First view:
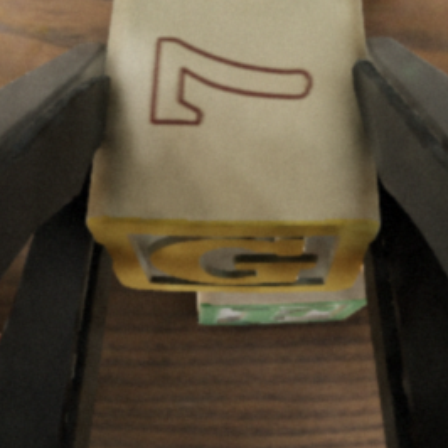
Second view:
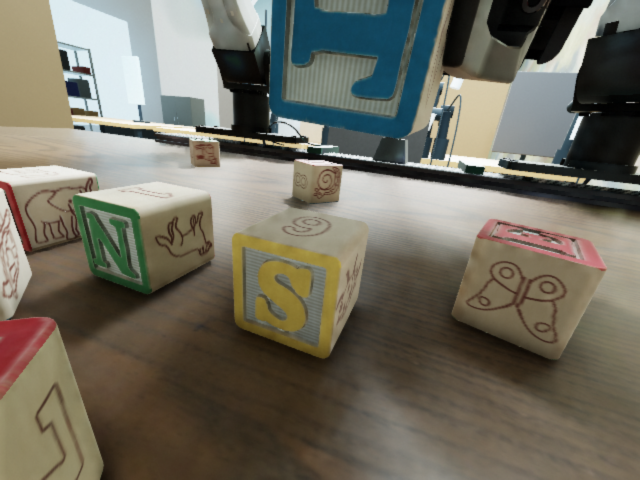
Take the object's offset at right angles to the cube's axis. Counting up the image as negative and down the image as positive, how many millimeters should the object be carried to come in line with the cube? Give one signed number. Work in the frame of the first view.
-2 mm
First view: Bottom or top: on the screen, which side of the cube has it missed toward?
bottom
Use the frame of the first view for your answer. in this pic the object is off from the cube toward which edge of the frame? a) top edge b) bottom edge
b
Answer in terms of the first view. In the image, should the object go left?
No
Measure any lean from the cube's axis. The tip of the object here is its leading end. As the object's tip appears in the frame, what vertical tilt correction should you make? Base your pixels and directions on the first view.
Tip tilted up
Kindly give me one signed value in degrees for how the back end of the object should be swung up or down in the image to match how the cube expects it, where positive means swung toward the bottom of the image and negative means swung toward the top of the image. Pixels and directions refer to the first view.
+5°
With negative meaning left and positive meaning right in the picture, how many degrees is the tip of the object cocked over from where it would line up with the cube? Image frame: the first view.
4°
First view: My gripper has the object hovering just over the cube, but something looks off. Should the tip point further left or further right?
Further left.
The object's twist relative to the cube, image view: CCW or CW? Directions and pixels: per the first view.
CW
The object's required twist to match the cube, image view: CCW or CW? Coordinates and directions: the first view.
CCW
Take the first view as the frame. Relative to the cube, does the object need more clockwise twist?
No.
